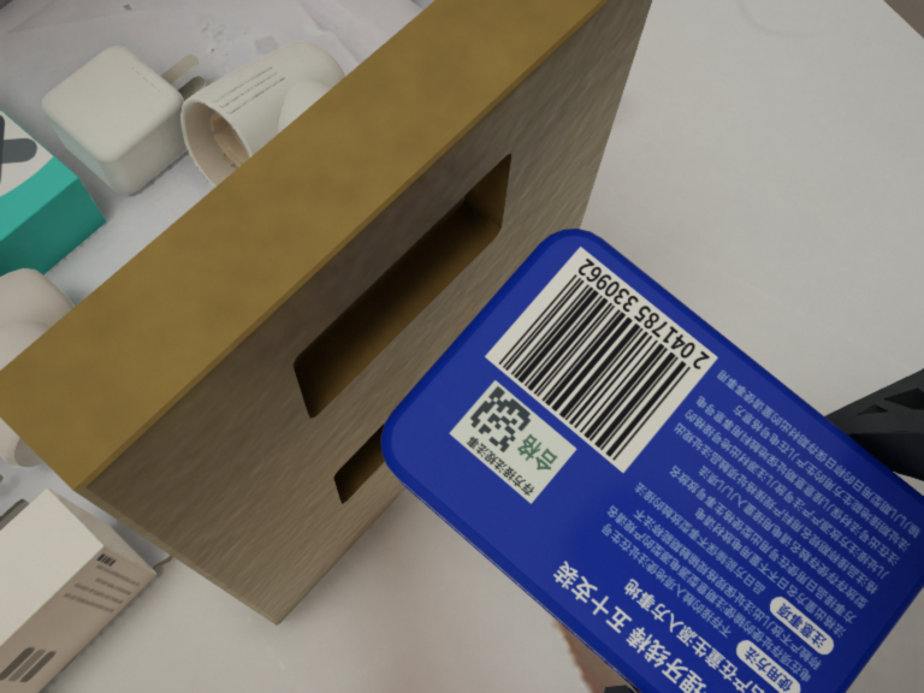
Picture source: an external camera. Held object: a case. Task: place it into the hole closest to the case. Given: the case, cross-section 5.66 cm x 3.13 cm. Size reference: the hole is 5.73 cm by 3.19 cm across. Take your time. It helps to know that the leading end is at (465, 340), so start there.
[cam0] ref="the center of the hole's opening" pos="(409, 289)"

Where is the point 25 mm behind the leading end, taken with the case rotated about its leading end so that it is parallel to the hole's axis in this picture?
(566, 424)

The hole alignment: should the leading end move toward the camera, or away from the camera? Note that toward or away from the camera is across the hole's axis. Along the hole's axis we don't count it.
Toward

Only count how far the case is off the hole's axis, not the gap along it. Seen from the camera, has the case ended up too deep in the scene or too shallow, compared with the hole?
Too deep

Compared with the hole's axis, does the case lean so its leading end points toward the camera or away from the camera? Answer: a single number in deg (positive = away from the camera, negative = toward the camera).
-5

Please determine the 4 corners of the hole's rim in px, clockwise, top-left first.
(289, 363), (514, 148), (500, 232), (311, 421)

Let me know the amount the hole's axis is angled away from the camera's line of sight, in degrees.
72°

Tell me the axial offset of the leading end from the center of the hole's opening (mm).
13.9 mm

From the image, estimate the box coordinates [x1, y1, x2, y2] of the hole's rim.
[289, 148, 514, 421]

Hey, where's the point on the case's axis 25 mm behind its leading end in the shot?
(566, 425)

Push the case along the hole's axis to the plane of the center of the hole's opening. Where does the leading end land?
(411, 295)

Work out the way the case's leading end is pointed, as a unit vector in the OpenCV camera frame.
[-0.76, -0.64, 0.13]

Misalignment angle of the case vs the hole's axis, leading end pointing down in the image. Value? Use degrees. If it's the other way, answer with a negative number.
0

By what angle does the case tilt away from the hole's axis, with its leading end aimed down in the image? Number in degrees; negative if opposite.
0

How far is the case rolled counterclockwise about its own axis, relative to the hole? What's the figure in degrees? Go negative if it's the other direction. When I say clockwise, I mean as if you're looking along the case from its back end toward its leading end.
10

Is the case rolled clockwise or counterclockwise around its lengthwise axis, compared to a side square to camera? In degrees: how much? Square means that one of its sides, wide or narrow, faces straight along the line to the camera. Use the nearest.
Clockwise, 9°

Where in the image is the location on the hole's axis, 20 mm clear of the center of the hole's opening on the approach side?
(488, 355)

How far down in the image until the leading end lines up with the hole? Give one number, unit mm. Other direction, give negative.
-0.6
